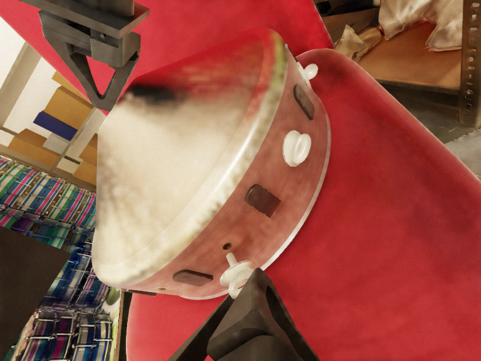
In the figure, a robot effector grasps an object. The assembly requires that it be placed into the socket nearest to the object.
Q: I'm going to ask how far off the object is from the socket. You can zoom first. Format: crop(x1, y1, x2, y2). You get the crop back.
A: crop(190, 190, 290, 290)
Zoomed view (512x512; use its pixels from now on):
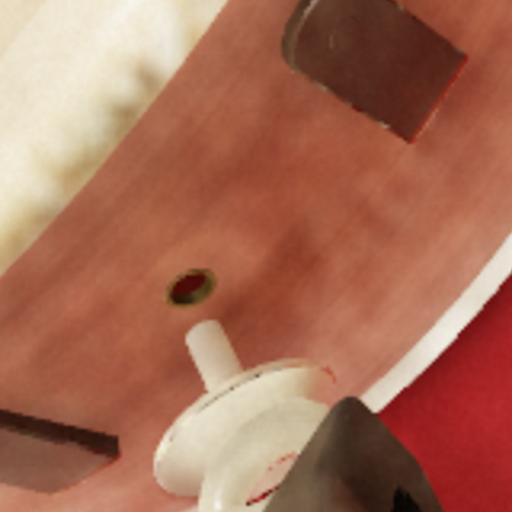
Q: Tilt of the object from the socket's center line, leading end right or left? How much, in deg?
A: Left, 3°
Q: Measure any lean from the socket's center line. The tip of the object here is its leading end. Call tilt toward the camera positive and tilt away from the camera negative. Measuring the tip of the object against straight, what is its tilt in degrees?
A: +5°
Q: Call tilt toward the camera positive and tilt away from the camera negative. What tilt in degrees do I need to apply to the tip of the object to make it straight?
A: -5°
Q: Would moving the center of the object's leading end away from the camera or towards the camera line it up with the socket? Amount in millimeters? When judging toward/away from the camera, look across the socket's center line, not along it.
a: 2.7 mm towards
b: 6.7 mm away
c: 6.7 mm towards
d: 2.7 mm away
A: c
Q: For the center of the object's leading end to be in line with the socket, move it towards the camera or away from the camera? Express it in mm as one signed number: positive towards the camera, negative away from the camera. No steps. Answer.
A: 6.7
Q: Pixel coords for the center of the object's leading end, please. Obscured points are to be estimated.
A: [203, 332]
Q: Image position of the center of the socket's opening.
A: [191, 290]
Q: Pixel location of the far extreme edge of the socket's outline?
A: [196, 302]
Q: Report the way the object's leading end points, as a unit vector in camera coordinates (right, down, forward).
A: [-0.43, -0.55, 0.72]
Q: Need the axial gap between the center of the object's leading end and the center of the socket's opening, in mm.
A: 2.8 mm
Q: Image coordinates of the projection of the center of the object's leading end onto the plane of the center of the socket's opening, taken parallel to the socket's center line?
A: [197, 317]
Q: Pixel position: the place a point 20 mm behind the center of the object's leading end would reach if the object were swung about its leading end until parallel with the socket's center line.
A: [251, 454]
